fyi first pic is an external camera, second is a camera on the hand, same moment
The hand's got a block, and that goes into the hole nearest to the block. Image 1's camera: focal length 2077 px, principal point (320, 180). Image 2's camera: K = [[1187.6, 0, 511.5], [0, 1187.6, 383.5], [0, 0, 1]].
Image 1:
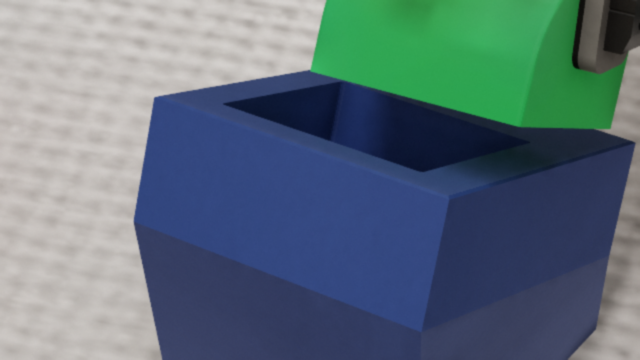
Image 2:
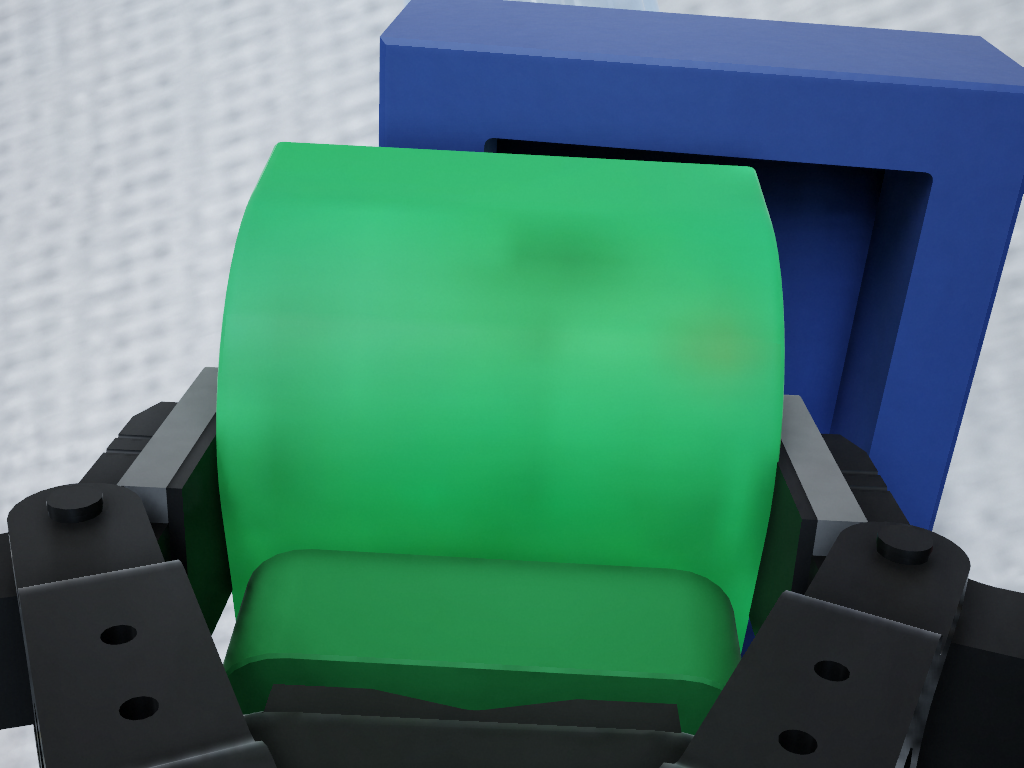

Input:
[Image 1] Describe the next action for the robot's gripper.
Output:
Tilt the block's back end 7.9° nearer to the camera, pivoting on its leading end. Shift the block 21.2 mm to the left and 16.1 mm further from the camera. Then guide it straight in.
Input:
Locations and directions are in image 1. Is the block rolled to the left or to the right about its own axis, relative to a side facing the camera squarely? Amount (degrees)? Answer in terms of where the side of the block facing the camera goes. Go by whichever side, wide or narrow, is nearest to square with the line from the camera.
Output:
left, 25.1°
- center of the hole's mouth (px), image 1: (379, 123)
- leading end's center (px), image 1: (463, 100)
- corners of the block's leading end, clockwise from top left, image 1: (308, 70), (415, 78), (611, 129), (519, 127)
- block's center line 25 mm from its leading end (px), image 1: (484, 9)
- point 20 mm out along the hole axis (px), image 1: (393, 54)
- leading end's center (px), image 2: (505, 355)
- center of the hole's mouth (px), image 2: (679, 356)
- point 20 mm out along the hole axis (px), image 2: (687, 418)
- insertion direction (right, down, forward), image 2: [0.07, -0.46, 0.89]
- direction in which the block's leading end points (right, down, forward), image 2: [0.03, -0.57, 0.82]
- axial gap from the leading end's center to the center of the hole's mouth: 14.7 mm
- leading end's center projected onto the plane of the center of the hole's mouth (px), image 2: (513, 313)
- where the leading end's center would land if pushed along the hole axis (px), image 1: (452, 152)
